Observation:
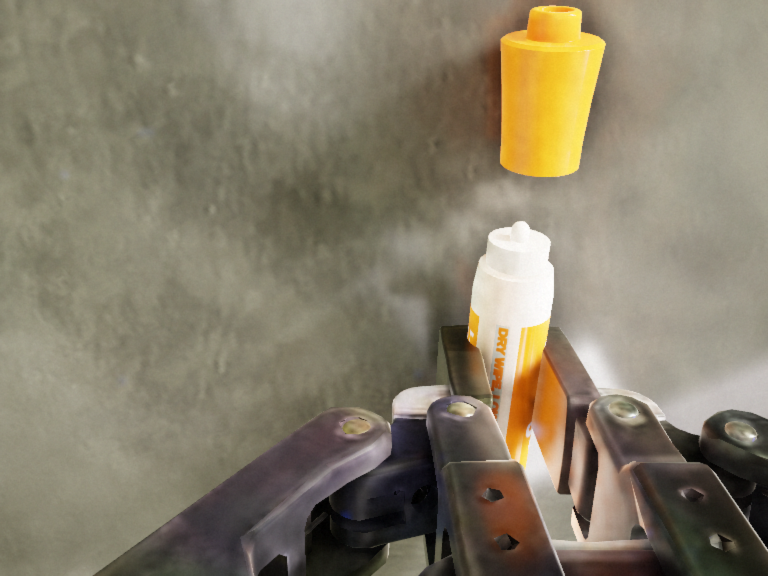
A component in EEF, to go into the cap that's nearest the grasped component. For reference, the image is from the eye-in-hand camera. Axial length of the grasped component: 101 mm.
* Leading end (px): (521, 221)
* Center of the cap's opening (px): (539, 163)
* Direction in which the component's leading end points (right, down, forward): [0.03, -0.88, -0.47]
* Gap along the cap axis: 0.0115 m
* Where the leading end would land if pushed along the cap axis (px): (527, 168)
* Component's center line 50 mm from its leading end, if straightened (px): (501, 413)
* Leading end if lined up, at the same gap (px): (533, 216)
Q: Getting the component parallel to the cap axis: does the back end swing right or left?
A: Right
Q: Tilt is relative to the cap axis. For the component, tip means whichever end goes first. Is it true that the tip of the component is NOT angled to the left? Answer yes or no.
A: yes
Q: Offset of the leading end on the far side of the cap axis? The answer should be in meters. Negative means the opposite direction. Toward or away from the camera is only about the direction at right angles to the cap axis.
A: -0.0033
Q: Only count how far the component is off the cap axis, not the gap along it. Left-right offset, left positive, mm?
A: 2.2 mm
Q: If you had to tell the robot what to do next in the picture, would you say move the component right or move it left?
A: I'd say move it right.
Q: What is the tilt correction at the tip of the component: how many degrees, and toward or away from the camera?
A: 2° toward the camera
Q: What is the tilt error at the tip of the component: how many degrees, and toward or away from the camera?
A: 2° away from the camera
